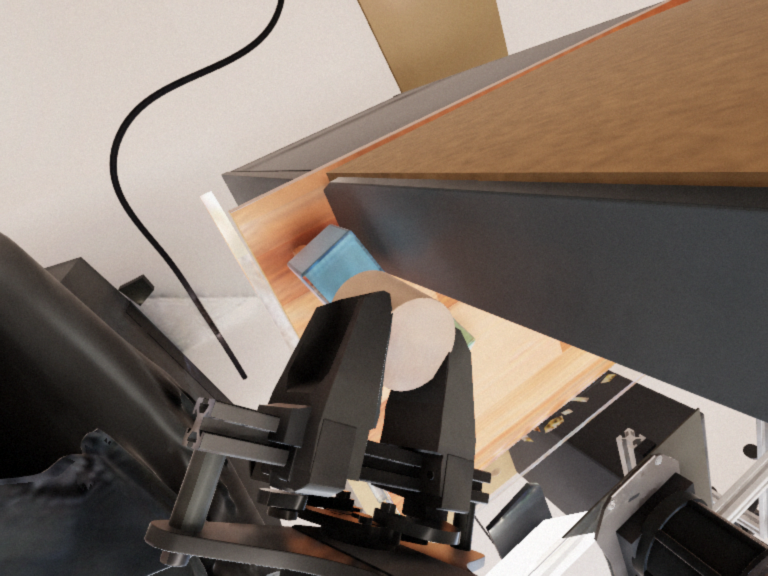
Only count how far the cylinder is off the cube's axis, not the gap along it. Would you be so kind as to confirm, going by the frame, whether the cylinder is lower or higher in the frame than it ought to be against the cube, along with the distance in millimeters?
Lower, 1.2 mm
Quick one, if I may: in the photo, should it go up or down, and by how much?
Up, 1.2 mm
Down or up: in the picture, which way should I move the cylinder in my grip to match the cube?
up
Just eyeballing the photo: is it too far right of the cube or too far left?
It's too far left.
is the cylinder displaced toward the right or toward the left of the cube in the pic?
toward the left
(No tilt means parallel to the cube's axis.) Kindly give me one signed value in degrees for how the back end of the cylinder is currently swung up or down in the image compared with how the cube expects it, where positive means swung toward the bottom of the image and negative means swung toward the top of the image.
+4°
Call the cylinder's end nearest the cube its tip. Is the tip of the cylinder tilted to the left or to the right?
The tip is tilted to the left.
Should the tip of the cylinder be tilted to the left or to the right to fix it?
The tip should be tilted to the right.
